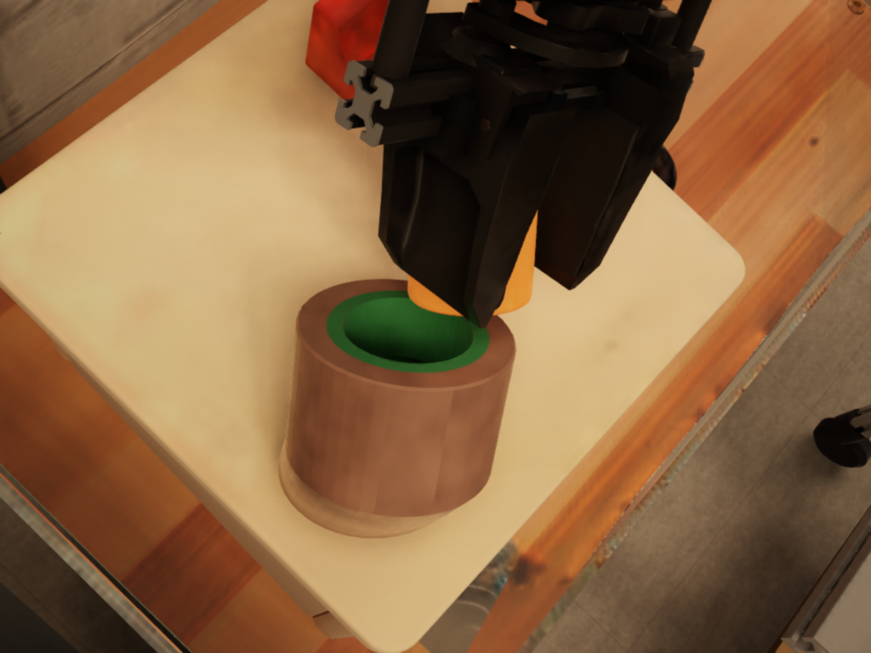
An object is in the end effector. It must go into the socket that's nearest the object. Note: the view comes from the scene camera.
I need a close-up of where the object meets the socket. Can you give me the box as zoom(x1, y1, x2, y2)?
zoom(270, 100, 650, 480)
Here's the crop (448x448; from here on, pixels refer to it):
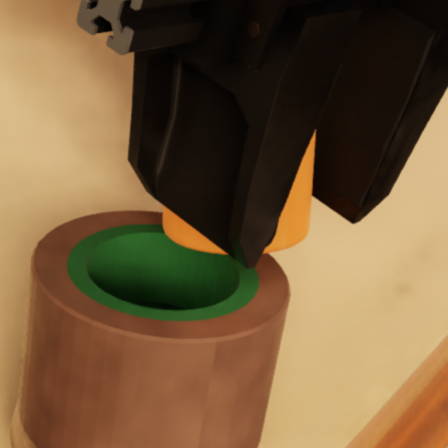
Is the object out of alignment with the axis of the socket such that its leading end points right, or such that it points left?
Right
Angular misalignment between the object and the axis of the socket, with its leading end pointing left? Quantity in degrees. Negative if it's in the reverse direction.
-7
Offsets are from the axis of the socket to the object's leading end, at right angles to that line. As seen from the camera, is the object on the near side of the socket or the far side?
far
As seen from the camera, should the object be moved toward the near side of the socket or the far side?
near
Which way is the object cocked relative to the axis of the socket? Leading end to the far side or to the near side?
Near side
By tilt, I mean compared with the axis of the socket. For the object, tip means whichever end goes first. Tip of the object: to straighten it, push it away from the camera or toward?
Away
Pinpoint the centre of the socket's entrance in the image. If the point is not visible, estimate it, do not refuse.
[162, 269]
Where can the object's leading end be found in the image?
[234, 231]
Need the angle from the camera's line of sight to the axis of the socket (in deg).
61
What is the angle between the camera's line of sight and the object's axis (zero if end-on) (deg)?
71
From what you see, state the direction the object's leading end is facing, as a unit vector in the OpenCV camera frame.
[-0.03, 0.94, 0.35]
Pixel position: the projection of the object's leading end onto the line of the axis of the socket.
[166, 242]
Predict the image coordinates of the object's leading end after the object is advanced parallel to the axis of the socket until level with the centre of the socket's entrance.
[230, 257]
